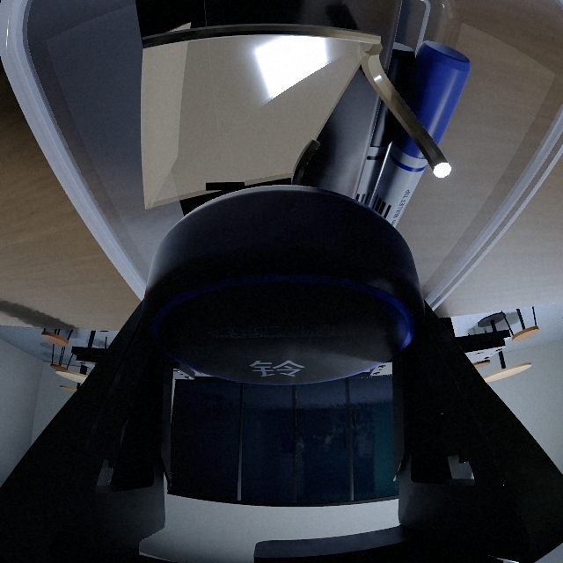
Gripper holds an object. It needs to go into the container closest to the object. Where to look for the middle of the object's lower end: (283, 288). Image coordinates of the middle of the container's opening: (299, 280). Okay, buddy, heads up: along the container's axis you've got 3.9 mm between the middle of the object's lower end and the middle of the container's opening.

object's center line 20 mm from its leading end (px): (283, 349)
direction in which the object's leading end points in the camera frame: [-0.01, -0.83, 0.56]
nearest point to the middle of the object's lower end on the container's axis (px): (299, 290)
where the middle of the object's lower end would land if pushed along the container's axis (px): (283, 278)
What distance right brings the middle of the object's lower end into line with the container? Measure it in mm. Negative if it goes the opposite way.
+5.1
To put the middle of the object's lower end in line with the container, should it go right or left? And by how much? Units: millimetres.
right, 5.1 mm
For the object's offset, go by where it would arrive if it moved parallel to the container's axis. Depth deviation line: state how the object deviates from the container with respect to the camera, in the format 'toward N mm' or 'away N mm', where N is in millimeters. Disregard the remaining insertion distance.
toward 1.6 mm
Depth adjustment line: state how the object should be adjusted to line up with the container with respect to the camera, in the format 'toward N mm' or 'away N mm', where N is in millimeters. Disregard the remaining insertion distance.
away 1.6 mm
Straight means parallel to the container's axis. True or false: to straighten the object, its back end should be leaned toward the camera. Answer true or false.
false
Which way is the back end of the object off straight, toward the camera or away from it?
Toward the camera, by 2.6°.
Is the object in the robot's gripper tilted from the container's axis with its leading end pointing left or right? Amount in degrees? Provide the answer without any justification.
left, 0.6°
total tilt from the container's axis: 2.7°
